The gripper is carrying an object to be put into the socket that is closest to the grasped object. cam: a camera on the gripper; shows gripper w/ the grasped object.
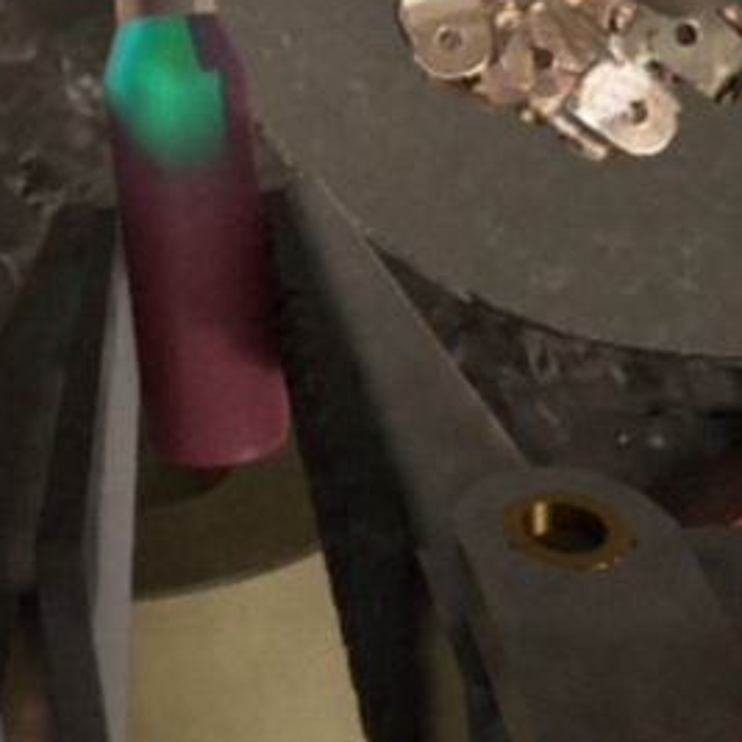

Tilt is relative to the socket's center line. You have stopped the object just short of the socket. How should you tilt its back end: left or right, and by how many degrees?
Left, 3°
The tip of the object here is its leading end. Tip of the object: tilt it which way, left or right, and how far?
3° to the right
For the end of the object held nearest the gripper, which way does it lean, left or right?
right
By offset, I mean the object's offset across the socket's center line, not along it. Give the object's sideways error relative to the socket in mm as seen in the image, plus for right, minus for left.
+7.8 mm
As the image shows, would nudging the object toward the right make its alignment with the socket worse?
Yes
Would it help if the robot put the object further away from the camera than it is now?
Yes
